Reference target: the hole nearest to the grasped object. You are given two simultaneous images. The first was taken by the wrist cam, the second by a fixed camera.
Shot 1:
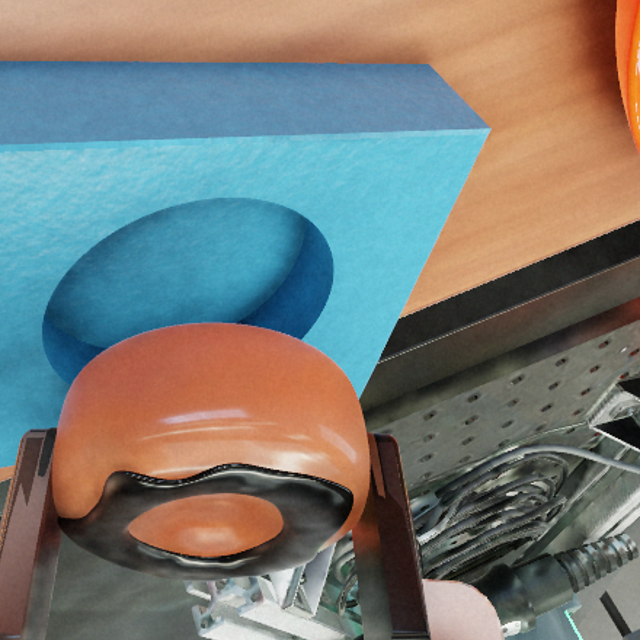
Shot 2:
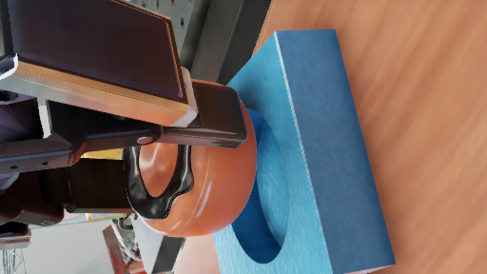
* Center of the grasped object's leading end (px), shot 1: (213, 409)
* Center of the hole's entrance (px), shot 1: (196, 314)
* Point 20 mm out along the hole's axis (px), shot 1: (225, 392)
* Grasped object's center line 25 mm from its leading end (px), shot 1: (212, 526)
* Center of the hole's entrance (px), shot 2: (252, 186)
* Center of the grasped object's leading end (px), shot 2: (210, 158)
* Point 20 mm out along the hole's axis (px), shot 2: (205, 191)
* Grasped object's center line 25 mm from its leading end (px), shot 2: (157, 156)
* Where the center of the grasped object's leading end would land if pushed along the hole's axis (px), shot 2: (244, 154)
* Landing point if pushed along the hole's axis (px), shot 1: (194, 355)
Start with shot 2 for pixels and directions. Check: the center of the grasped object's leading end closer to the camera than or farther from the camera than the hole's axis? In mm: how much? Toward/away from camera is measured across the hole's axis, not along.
Farther, 4.6 mm
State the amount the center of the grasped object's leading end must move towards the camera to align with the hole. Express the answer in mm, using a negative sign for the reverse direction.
+4.6
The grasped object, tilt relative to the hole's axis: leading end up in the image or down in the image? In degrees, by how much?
Down, 6 deg
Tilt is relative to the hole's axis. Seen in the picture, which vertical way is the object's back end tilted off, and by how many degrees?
Up, 6°
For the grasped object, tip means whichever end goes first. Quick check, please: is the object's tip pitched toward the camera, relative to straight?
No
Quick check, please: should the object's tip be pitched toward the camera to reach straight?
Yes
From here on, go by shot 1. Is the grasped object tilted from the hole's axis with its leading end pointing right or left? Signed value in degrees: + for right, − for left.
+17
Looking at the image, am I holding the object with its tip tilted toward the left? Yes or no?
No
